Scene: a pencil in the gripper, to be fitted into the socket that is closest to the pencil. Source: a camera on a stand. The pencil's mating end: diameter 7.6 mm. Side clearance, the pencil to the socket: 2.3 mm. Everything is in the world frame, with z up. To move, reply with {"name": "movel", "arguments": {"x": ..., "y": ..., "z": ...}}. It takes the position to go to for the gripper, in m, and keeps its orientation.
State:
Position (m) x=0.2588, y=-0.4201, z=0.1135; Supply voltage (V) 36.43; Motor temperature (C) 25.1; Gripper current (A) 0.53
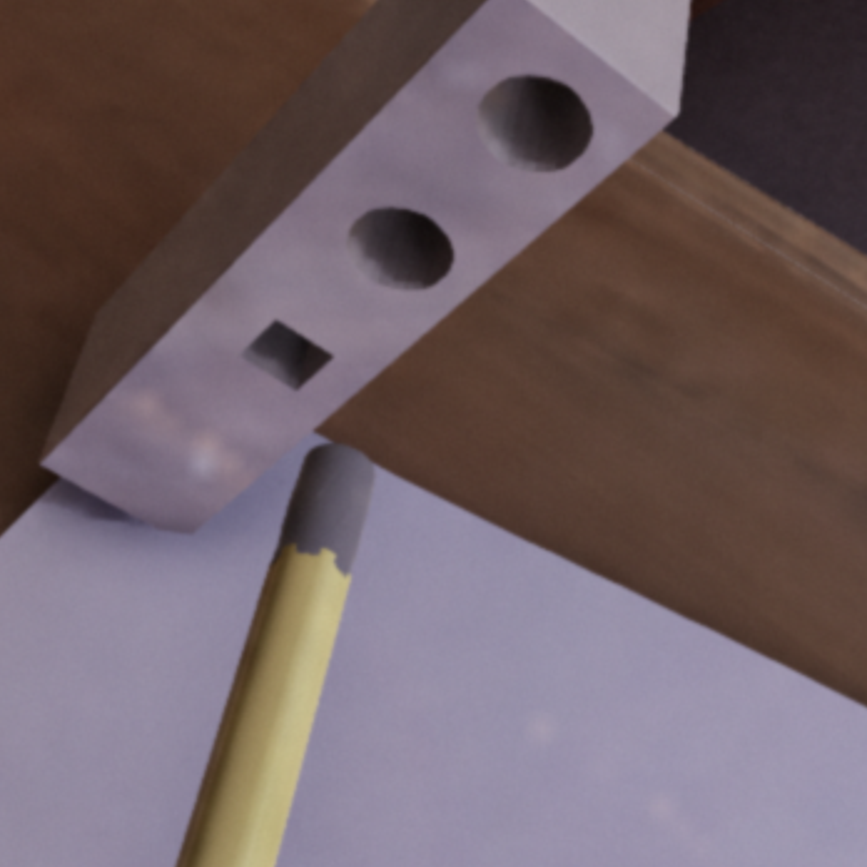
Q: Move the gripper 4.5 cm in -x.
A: {"name": "movel", "arguments": {"x": 0.2138, "y": -0.4201, "z": 0.1135}}

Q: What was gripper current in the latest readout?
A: 0.53 A
